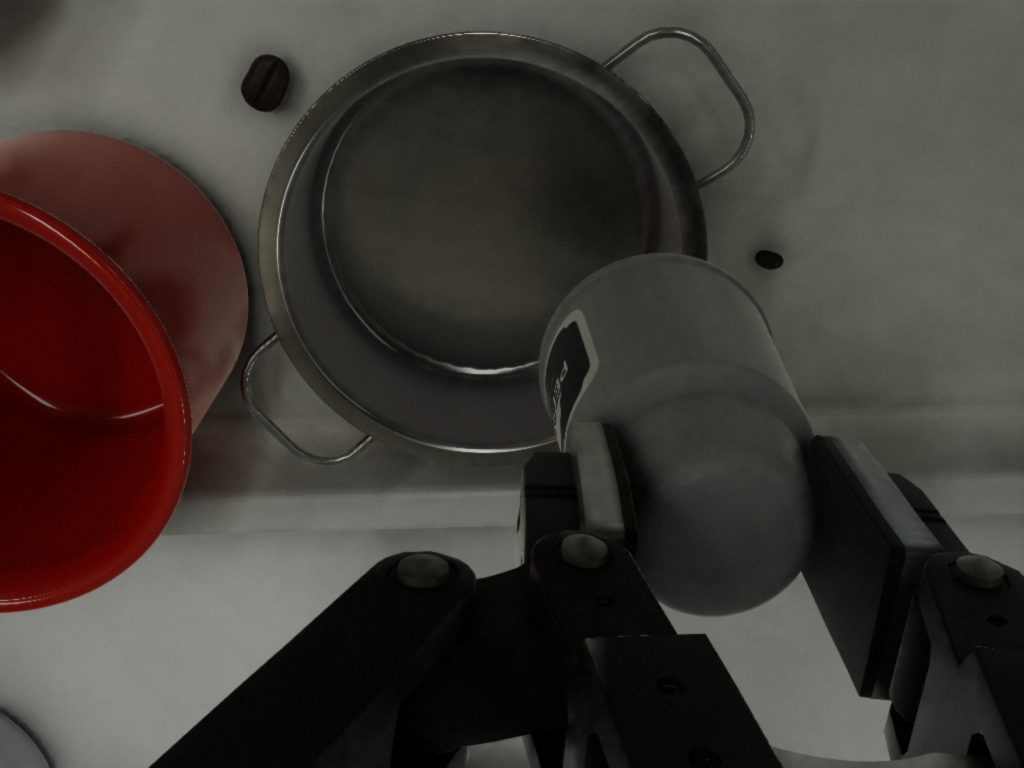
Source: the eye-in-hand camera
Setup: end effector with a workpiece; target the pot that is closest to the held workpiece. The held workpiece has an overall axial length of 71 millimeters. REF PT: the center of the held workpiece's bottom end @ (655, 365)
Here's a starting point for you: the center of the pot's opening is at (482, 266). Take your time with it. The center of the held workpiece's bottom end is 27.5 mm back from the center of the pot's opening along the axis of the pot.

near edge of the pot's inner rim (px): (442, 56)
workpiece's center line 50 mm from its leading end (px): (697, 477)
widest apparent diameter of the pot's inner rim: 410 px
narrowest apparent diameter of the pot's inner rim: 396 px
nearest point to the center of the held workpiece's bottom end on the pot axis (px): (480, 307)
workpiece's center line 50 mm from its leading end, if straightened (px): (696, 481)
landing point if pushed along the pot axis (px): (639, 319)
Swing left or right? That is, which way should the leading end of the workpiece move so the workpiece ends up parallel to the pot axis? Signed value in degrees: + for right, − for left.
0
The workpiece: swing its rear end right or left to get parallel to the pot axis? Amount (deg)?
0°
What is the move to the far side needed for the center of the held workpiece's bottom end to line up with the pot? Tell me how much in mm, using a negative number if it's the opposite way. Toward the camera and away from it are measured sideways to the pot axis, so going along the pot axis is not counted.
-18.3
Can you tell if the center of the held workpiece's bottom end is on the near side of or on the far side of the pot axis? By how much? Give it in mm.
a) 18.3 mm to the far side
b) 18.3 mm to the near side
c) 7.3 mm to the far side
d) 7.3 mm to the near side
a
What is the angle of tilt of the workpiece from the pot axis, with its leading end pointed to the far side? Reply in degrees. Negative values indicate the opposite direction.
1
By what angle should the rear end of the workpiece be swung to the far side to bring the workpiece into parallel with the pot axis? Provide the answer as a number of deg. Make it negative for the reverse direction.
1
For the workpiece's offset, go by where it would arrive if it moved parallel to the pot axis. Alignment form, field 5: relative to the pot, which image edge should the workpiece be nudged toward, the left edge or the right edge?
Left edge
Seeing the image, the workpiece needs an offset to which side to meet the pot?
The left
